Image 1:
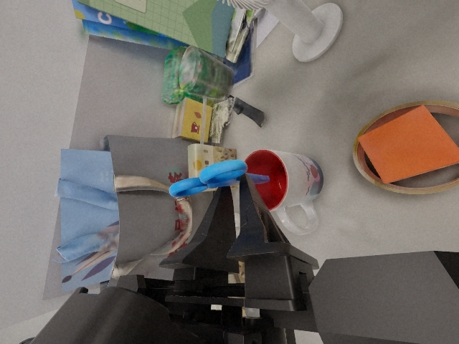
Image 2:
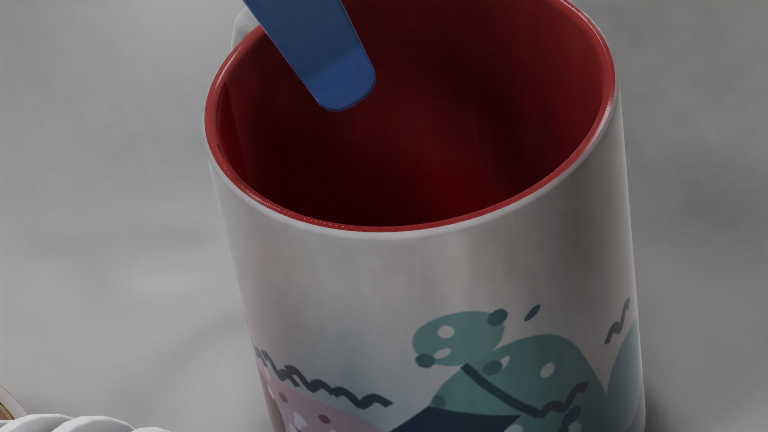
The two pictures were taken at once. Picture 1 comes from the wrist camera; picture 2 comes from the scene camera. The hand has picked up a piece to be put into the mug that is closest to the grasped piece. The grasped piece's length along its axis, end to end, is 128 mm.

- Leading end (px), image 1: (266, 180)
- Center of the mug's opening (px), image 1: (260, 180)
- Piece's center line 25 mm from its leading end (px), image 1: (257, 179)
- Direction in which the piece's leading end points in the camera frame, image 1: [0.57, 0.05, 0.82]
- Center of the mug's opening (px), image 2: (408, 92)
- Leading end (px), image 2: (353, 98)
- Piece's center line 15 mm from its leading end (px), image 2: (321, 45)
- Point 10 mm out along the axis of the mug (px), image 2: (402, 52)
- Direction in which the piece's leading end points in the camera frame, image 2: [0.41, 0.65, 0.64]
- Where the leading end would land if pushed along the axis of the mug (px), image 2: (353, 101)
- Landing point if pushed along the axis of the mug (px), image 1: (266, 180)
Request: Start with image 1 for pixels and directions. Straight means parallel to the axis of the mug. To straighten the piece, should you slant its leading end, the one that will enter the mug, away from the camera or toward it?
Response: toward
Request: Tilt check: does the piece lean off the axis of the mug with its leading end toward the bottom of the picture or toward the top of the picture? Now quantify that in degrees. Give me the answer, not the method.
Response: Down, 1°
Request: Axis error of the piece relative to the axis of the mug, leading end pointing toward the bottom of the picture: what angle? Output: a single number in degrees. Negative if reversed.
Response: 1
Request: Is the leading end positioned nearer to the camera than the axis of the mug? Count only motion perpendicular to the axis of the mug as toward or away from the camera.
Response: Yes
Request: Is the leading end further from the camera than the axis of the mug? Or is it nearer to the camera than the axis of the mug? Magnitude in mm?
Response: Nearer, 10.9 mm
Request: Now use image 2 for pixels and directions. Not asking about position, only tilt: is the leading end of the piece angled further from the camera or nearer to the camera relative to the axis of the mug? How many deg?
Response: Further, 1°
